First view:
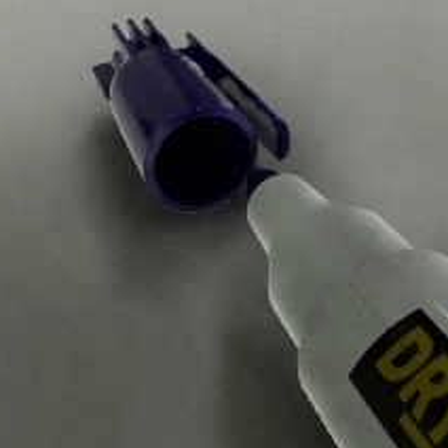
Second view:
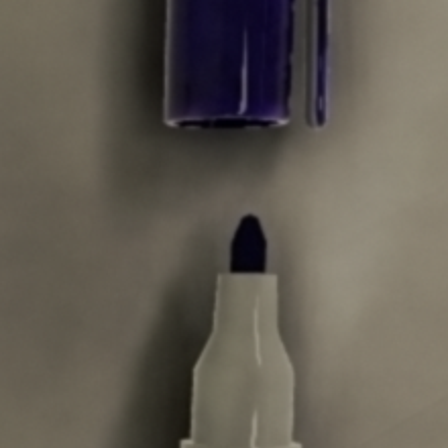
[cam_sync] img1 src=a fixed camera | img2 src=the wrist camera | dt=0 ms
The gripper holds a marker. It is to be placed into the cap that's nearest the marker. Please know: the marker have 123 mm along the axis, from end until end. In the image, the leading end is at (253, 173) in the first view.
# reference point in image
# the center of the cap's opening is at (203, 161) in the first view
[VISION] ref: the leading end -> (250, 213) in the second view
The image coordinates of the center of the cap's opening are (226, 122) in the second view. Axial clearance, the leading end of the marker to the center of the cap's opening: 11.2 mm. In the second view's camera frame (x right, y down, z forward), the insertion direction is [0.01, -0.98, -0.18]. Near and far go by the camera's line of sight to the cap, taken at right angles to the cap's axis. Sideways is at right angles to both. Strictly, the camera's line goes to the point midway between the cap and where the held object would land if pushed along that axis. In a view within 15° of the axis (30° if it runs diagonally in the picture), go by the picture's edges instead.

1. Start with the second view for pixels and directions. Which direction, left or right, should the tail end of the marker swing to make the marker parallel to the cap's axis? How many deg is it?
0°
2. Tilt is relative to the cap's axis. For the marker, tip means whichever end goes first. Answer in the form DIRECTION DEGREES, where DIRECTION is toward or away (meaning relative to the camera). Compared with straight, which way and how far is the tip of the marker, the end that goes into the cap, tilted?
away 4
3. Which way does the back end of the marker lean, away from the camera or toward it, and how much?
Toward the camera, 4 degrees.
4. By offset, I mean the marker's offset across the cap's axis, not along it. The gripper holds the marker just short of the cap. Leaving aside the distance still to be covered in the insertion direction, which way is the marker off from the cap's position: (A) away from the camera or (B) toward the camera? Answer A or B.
B
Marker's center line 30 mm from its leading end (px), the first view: (397, 346)
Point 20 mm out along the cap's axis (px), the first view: (264, 251)
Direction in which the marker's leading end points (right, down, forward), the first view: [-0.39, -0.38, 0.84]
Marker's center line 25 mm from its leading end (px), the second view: (241, 415)
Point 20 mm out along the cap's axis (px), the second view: (220, 284)
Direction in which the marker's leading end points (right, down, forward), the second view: [0.02, -0.99, -0.12]
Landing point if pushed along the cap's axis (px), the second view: (253, 119)
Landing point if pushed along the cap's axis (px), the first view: (220, 131)
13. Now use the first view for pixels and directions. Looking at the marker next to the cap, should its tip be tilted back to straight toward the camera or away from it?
Its tip should be tilted back toward the camera.
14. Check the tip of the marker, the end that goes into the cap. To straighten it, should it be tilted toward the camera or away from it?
Toward the camera
